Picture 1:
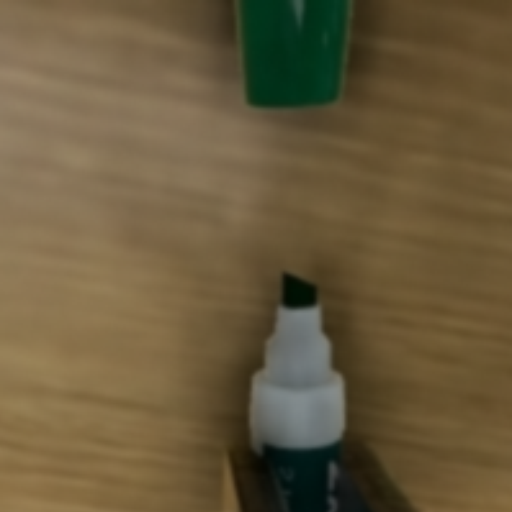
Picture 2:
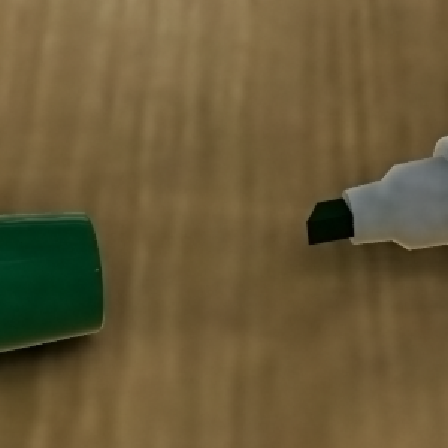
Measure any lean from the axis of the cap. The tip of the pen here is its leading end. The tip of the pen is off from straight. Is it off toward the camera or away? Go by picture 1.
away
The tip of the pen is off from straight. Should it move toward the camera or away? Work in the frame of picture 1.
toward
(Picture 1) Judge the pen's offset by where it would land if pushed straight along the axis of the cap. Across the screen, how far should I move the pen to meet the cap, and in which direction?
0.7 mm to the left
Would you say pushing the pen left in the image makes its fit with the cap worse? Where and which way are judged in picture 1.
No
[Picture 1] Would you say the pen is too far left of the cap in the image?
No
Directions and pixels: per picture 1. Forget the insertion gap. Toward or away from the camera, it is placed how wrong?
Too much toward the camera
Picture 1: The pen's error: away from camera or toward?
Toward the camera.
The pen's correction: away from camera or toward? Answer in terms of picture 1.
Away from the camera.
